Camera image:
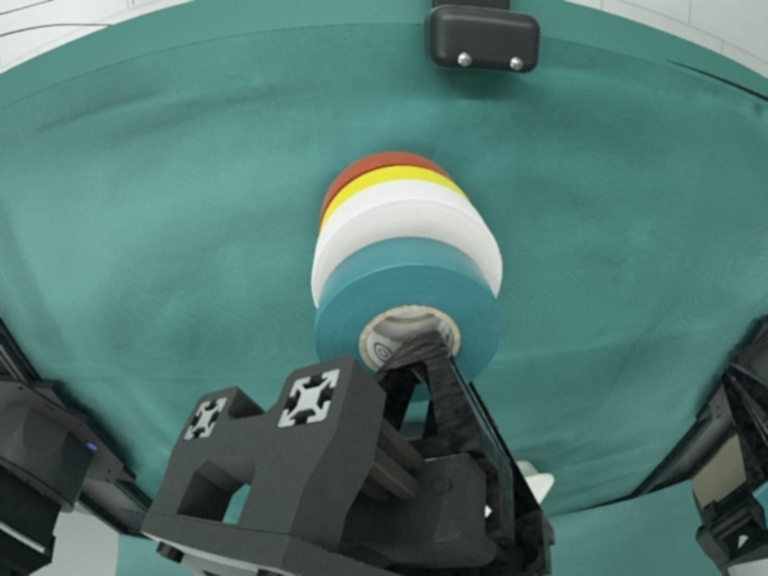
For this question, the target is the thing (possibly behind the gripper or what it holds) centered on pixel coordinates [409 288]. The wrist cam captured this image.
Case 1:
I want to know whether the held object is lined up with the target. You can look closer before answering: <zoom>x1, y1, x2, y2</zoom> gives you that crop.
<zoom>210, 50, 570, 410</zoom>
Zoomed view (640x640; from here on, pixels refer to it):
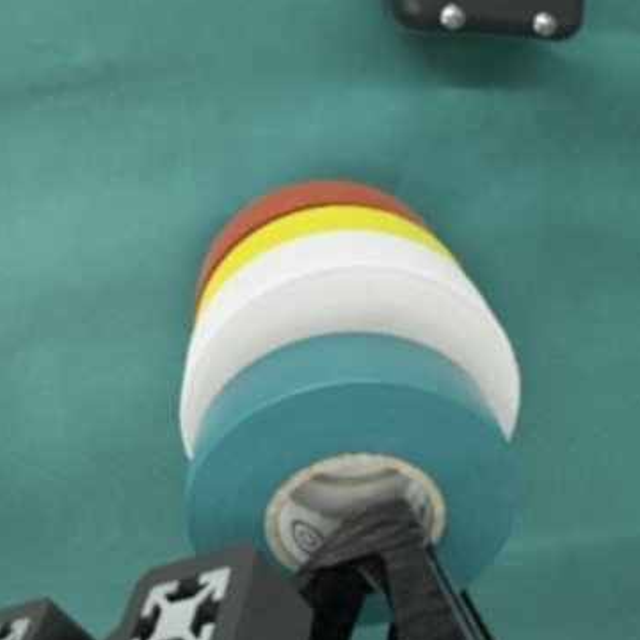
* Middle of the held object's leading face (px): (347, 467)
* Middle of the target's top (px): (354, 423)
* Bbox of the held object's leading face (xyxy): [191, 329, 499, 572]
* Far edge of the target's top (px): (375, 541)
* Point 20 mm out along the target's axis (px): (366, 482)
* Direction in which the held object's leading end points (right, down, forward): [-0.04, -0.58, 0.81]
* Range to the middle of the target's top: 15.4 cm
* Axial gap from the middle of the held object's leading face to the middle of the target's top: 3.3 mm
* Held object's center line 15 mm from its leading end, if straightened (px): (355, 513)
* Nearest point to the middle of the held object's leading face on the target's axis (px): (356, 432)
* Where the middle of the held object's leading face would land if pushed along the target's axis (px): (346, 458)

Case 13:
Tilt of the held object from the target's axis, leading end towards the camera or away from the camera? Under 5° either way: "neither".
neither

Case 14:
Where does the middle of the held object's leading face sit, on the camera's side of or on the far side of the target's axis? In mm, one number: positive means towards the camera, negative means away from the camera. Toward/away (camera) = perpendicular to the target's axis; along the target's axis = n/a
-9.5

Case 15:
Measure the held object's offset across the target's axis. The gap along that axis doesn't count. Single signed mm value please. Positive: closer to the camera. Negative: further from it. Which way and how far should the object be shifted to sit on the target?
9.5
